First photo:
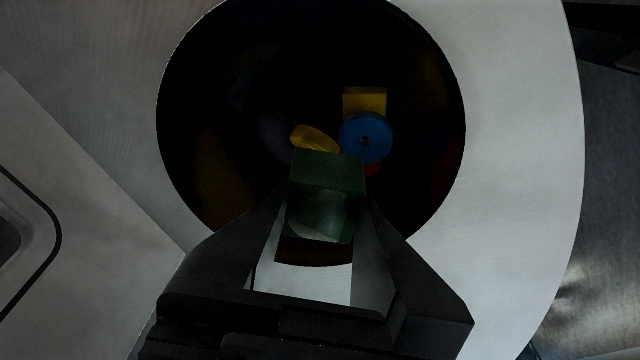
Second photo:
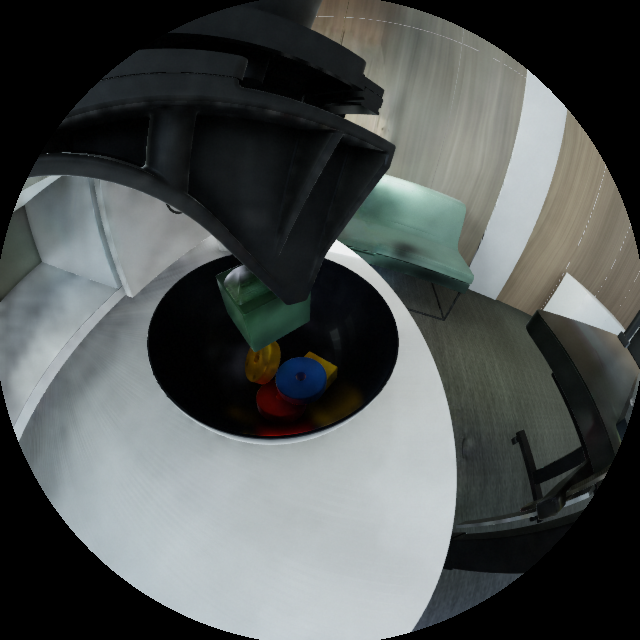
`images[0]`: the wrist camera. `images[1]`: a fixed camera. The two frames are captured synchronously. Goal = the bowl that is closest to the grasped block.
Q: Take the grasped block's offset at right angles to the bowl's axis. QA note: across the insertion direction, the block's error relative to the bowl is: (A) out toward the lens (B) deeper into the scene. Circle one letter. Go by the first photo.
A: B
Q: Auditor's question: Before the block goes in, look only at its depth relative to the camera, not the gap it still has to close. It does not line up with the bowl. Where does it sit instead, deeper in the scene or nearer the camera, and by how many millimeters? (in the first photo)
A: Deeper in the scene, 10.5 mm
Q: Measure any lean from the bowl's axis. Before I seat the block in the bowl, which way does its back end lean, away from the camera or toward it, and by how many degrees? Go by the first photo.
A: Away from the camera, by 7 degrees.
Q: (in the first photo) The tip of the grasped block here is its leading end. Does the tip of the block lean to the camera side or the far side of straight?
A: It leans to the camera side, by 7°.
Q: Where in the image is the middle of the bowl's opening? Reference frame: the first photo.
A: [308, 157]
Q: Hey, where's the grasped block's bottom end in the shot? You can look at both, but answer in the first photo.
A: [323, 178]
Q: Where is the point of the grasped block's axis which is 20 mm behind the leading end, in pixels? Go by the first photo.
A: [322, 201]
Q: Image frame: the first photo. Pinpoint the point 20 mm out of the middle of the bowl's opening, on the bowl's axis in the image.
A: [305, 174]
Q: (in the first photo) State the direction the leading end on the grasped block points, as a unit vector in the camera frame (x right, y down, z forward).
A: [0.04, -0.61, 0.79]
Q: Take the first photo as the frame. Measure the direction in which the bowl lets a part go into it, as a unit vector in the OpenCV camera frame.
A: [0.04, -0.51, 0.86]
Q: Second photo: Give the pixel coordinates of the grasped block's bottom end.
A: [267, 316]
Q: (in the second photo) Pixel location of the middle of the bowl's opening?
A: [272, 306]
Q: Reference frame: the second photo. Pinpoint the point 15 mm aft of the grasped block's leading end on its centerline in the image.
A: [263, 298]
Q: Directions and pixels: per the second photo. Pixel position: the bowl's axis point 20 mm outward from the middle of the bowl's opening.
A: [272, 281]
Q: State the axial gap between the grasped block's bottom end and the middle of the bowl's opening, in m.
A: 0.0037
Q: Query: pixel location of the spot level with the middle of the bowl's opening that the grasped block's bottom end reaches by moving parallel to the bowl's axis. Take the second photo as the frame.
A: [267, 321]
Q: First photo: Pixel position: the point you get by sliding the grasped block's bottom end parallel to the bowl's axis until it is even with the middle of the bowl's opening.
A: [323, 175]
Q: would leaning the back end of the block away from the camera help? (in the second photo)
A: yes
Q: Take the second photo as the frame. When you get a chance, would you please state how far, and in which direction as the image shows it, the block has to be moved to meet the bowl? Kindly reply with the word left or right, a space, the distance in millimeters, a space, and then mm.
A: right 3.4 mm
